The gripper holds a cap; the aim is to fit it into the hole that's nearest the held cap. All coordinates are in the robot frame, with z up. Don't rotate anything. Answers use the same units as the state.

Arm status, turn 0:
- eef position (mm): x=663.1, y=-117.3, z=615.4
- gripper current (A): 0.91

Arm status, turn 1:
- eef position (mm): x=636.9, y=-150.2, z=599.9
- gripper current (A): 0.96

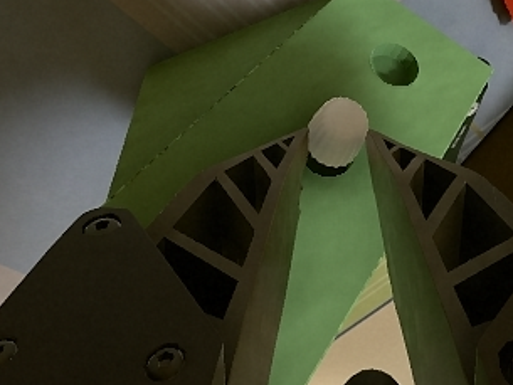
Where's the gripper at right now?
x=636.9, y=-150.2, z=599.9
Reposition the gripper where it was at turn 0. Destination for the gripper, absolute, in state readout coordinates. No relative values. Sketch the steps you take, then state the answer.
Now at x=636.9, y=-150.2, z=599.9
Move by x=26.2, y=32.9, z=15.5
x: 636.9 + 26.2 = 663.1
y: -150.2 + 32.9 = -117.3
z: 599.9 + 15.5 = 615.4
=> x=663.1, y=-117.3, z=615.4
